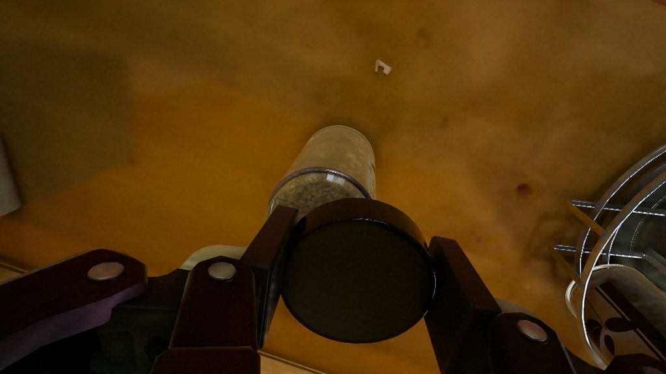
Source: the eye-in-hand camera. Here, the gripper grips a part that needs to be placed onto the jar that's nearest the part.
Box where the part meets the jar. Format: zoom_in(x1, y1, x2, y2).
zoom_in(190, 20, 510, 340)
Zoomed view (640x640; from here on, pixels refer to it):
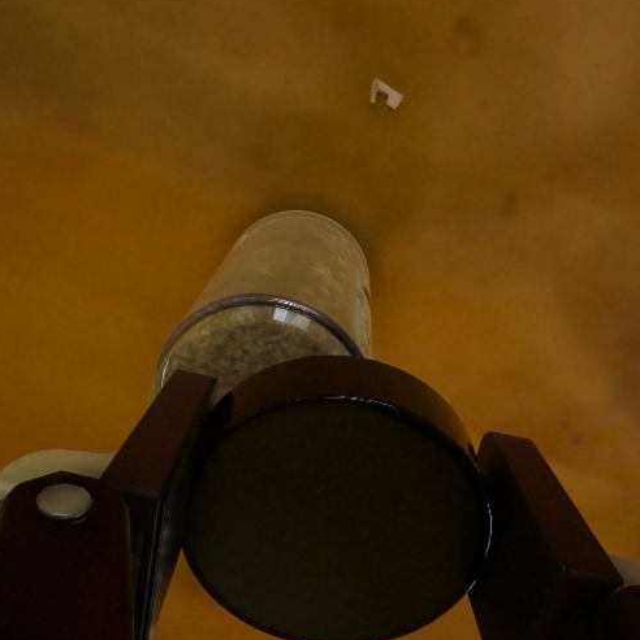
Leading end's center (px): (332, 481)
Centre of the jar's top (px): (253, 429)
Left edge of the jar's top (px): (143, 408)
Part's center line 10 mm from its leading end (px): (332, 524)
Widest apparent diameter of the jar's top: 224 px
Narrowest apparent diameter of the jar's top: 190 px
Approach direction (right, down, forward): [0.11, -0.39, 0.91]
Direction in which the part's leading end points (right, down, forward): [0.06, -0.40, 0.91]
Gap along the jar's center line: 14.0 mm
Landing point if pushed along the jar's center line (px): (335, 434)

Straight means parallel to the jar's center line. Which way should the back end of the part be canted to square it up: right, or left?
It should be canted left.

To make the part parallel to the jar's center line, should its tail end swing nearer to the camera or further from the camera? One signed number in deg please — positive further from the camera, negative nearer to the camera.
0
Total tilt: 3°
